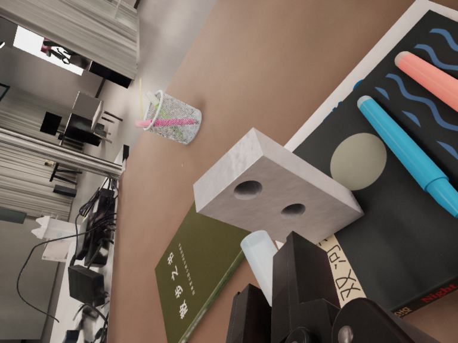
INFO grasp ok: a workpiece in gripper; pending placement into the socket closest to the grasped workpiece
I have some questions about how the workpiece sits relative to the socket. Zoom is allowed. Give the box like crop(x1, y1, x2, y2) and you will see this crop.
crop(170, 170, 300, 300)
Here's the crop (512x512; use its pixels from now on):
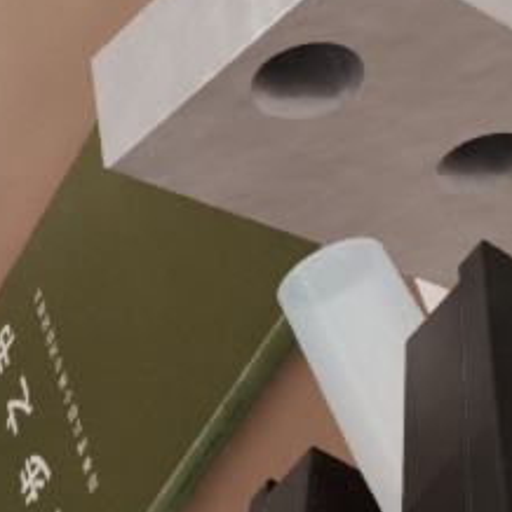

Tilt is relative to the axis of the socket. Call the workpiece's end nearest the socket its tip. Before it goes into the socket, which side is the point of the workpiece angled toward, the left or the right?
It's angled toward the left.

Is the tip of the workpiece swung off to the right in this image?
No.

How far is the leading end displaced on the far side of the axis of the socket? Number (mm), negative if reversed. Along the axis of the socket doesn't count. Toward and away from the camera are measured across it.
0.4

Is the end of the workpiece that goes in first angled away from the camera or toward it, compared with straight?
toward

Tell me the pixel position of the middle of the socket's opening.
(307, 81)

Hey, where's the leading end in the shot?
(330, 274)

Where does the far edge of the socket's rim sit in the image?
(316, 115)

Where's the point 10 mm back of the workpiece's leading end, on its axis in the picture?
(365, 339)

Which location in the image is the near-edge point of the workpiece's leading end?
(323, 247)

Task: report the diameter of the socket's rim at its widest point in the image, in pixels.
118

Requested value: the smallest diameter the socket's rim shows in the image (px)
72

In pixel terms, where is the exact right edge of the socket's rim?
(364, 66)

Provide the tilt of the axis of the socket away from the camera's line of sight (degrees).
52

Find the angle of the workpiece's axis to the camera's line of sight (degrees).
65

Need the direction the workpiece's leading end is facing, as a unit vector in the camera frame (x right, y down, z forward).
[-0.39, -0.68, 0.63]

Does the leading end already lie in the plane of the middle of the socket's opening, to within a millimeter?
No

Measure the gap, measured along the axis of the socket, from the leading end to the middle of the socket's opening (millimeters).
31.7

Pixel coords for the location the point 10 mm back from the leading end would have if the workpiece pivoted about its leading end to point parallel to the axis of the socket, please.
(349, 343)

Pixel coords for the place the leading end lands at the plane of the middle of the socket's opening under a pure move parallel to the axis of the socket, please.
(282, 90)

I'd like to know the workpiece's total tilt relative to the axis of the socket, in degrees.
13
